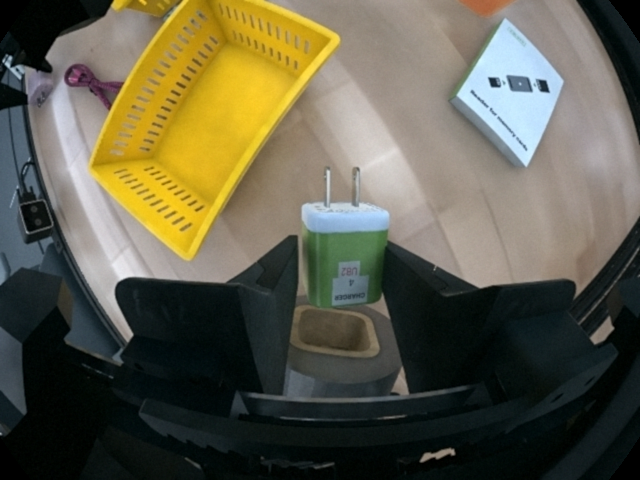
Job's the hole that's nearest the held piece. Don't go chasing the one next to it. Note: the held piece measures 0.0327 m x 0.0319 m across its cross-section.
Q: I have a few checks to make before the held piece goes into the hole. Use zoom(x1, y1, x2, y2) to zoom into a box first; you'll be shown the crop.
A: zoom(180, 120, 500, 440)
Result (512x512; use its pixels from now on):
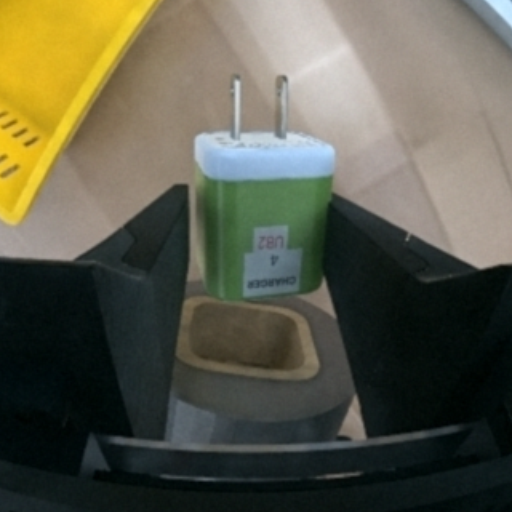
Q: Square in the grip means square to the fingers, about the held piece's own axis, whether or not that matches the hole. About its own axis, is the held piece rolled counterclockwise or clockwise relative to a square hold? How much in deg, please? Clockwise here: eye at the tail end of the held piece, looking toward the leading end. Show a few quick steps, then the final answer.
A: Across its leading end, its midline runs from (201, 279) to (308, 269)
Square in the fingers, that would run from (201, 274) to (311, 274)
So it's rolled about 12° counterclockwise
=> 12° counterclockwise
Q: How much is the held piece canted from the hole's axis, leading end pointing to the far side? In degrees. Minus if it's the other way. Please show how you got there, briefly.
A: If it were straight, the held piece would be seen about 66° from end-on
It's seen about 62° from end-on
Its tail end leans 66 - 62 = 4° to the near side, so its leading end points to the far side
=> 4
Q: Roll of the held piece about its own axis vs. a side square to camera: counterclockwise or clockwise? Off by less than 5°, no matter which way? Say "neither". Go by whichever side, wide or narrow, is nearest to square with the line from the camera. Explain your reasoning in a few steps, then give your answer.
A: Across its leading end, its midline runs from (201, 279) to (308, 269)
Square to the camera, that would run from (201, 272) to (311, 276)
So it's rolled about 16° counterclockwise
=> Counterclockwise
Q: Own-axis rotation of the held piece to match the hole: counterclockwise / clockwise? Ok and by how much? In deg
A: 13° clockwise
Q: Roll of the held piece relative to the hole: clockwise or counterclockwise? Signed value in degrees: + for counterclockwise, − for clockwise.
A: 13
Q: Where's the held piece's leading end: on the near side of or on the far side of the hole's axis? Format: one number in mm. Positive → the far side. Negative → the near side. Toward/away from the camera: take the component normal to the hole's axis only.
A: -0.4
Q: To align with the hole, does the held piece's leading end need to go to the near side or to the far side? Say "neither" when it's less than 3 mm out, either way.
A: neither
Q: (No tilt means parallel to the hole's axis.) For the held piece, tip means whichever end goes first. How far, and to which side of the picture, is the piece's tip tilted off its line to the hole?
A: 8° to the right
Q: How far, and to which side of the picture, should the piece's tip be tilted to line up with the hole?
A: 8° to the left
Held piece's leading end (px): (256, 274)
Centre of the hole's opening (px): (246, 333)
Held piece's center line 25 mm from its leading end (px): (259, 191)
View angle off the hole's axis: 58°
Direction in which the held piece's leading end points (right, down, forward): [0.00, 0.96, 0.28]
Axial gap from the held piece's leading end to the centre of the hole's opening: 20.6 mm
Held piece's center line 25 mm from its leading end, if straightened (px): (273, 191)
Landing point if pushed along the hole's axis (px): (243, 333)
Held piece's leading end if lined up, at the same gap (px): (259, 274)
